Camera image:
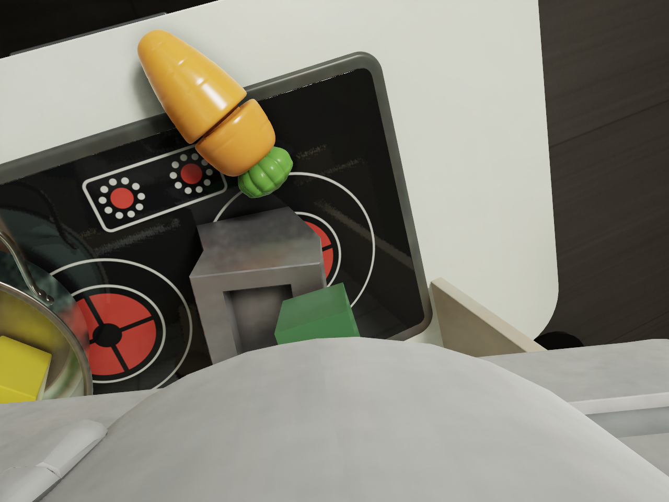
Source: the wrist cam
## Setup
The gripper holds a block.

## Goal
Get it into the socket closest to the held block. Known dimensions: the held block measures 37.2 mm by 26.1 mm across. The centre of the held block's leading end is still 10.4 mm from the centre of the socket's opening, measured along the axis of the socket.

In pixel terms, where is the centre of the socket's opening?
(264, 327)
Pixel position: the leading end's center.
(326, 332)
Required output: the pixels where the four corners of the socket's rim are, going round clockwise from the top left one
(222, 291), (290, 283), (303, 361), (240, 367)
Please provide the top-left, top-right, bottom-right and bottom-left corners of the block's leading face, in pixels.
(282, 300), (342, 282), (368, 362), (310, 379)
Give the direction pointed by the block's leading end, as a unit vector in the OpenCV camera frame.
[-0.03, -0.20, 0.98]
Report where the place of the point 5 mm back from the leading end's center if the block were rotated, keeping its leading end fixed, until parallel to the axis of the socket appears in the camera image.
(326, 338)
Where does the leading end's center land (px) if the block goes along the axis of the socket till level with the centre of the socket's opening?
(326, 318)
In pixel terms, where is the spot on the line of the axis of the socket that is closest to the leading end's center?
(261, 341)
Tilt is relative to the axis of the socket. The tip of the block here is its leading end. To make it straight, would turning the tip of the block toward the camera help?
Yes
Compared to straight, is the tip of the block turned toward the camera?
No
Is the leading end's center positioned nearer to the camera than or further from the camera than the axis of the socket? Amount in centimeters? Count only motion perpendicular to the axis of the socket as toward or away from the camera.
0.71 cm nearer
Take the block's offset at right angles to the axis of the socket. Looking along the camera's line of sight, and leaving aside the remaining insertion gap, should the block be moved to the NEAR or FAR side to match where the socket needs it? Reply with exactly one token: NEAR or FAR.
FAR
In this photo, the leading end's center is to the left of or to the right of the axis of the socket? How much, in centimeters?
2.67 cm right
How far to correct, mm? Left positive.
26.7 mm
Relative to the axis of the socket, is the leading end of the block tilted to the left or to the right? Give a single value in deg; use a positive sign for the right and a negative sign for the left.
1
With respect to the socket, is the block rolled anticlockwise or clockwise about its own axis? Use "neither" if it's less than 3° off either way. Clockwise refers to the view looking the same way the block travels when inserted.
anticlockwise
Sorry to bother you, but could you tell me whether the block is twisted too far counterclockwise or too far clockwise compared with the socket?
Counterclockwise
